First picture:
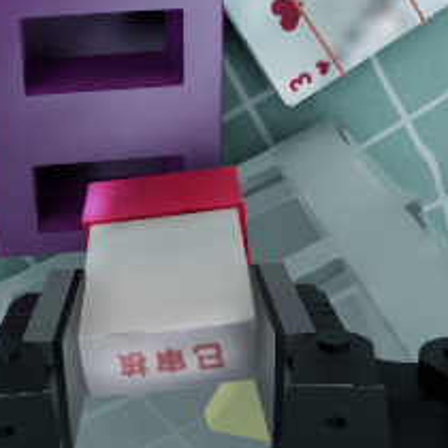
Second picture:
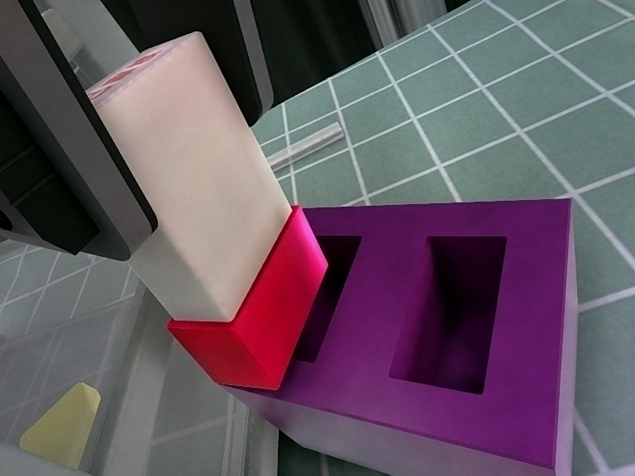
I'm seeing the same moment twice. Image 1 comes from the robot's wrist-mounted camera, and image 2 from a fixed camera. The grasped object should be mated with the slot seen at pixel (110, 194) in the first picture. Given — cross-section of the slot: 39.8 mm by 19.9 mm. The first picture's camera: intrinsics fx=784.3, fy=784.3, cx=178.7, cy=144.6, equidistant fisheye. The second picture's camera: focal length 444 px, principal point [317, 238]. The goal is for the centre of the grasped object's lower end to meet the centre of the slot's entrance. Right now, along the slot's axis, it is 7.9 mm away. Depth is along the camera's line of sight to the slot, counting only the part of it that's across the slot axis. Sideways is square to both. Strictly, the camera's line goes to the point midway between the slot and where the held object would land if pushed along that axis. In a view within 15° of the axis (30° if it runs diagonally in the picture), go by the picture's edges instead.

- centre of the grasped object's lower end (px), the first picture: [166, 204]
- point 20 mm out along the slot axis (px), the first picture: [117, 231]
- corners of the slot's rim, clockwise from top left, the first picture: [31, 166], [184, 154], [184, 221], [37, 233]
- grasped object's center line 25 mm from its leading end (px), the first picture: [167, 254]
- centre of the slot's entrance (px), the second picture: [309, 291]
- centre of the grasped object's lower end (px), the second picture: [276, 319]
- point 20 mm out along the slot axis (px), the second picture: [275, 246]
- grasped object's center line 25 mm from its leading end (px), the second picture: [229, 246]
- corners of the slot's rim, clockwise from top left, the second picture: [306, 235], [362, 235], [314, 363], [252, 351]
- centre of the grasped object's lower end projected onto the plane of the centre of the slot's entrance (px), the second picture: [290, 335]
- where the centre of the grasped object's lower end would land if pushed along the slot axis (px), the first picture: [161, 190]

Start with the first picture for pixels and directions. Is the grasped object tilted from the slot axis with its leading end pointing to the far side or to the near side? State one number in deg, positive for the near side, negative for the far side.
-2

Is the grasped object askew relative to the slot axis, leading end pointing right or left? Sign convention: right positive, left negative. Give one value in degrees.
8

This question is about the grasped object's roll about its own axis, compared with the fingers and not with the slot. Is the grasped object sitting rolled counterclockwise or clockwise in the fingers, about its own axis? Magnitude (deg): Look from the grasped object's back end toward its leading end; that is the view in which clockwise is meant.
6° counterclockwise

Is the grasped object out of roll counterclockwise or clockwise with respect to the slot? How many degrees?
7° counterclockwise

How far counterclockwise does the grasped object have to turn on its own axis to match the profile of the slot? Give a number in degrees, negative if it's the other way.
-7

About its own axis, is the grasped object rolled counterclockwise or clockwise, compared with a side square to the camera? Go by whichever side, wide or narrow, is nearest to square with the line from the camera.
counterclockwise

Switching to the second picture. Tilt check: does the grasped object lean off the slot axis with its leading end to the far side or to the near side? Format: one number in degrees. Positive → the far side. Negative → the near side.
-4

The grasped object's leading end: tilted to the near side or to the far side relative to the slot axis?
near side
